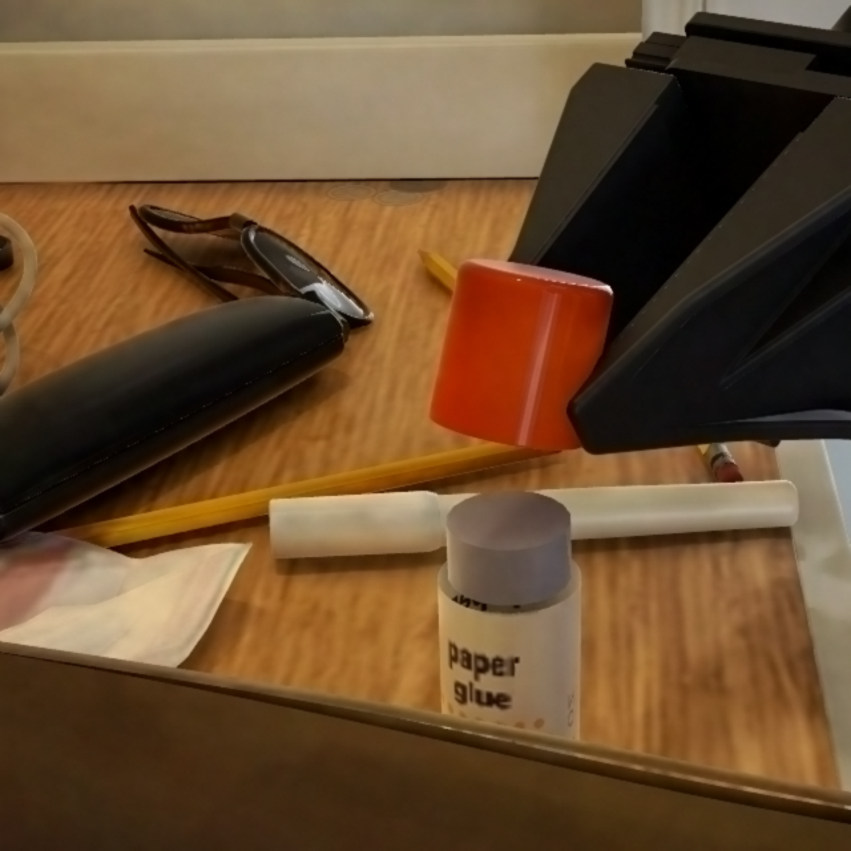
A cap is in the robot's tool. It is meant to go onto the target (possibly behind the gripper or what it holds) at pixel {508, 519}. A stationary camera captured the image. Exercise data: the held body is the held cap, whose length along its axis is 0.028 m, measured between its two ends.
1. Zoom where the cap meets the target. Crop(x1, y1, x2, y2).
crop(290, 190, 740, 640)
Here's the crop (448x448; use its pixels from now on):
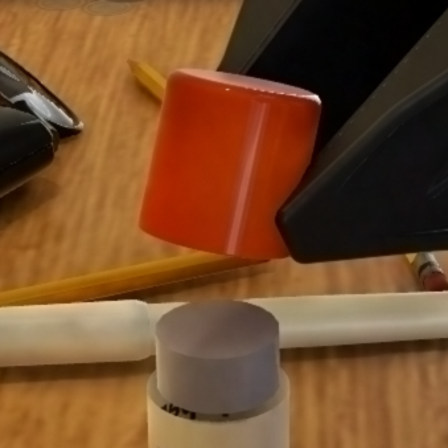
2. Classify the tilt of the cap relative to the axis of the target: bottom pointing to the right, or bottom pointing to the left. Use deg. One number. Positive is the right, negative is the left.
-11.8
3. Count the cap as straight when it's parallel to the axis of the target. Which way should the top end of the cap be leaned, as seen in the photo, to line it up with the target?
Left
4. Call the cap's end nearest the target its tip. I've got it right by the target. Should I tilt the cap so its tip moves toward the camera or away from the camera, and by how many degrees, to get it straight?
Tip away from the camera, 15.8°
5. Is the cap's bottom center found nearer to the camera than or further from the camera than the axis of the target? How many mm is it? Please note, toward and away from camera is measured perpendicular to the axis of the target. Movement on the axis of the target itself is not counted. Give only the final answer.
further, 0.1 mm
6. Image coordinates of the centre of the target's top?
(216, 328)
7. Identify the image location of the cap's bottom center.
(214, 239)
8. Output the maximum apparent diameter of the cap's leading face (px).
156 px
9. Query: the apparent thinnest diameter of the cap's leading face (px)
26 px
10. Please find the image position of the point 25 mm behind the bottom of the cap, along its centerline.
(241, 96)
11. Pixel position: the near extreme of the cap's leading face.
(219, 254)
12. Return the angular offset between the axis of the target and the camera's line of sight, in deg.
61.4 degrees
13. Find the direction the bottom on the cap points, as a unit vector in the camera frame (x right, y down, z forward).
[-0.17, 0.97, 0.17]
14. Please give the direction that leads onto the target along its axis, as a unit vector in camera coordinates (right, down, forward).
[0.04, 0.90, 0.43]
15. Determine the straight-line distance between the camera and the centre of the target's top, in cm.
31.4 cm
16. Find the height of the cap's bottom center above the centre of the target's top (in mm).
17.1 mm
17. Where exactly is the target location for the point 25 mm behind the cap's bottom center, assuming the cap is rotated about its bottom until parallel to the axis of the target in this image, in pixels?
(211, 103)
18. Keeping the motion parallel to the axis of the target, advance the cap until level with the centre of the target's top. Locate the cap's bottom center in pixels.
(216, 327)
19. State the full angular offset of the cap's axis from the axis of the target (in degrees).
19.6 degrees
